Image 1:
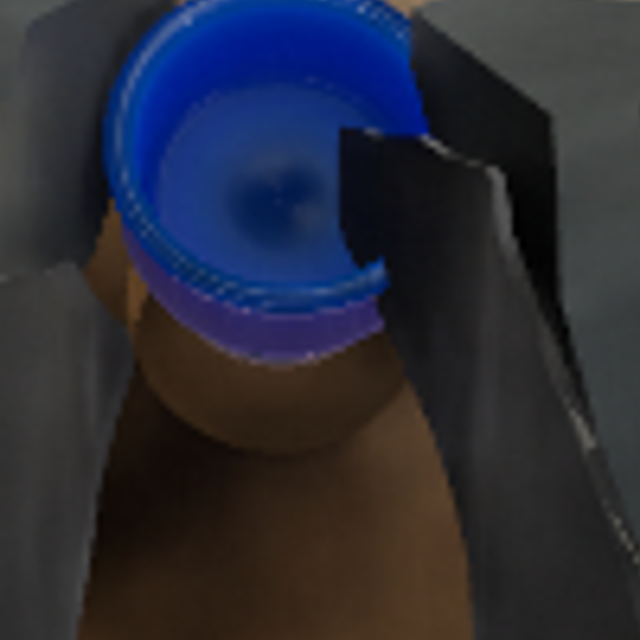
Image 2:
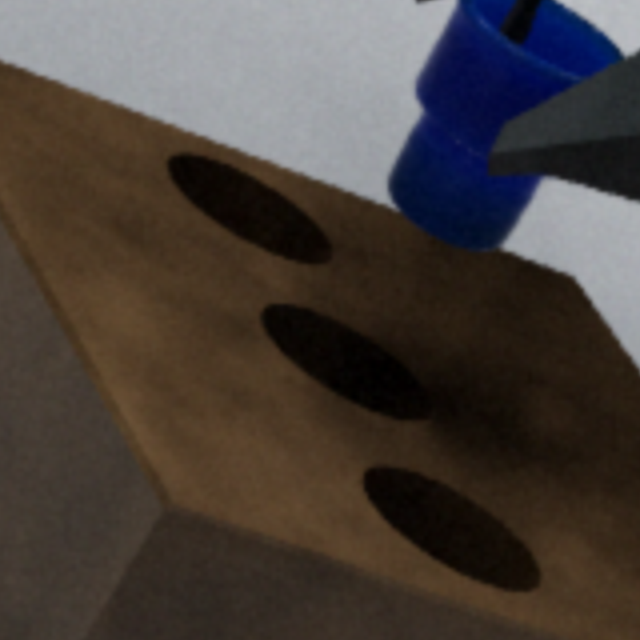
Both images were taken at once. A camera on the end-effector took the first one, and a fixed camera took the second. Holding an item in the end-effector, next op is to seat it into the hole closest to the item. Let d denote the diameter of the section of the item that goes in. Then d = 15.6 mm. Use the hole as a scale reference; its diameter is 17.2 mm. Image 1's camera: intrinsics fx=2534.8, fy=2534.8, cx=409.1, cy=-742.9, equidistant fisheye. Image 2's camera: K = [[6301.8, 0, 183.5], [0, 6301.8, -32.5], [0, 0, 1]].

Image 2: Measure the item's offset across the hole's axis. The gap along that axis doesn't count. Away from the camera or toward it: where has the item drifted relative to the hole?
Away from it

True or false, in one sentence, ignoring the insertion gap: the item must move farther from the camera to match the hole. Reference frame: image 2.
False, it must not move farther from the camera.

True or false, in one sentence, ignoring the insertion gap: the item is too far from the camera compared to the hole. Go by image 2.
True, it is too far from the camera.

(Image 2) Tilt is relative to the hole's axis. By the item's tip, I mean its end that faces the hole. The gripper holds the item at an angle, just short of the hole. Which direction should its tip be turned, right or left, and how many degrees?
Left, 2 degrees

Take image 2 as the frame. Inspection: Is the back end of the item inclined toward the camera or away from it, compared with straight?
The back end is inclined 4° toward the camera.

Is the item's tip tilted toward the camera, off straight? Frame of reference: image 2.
No.
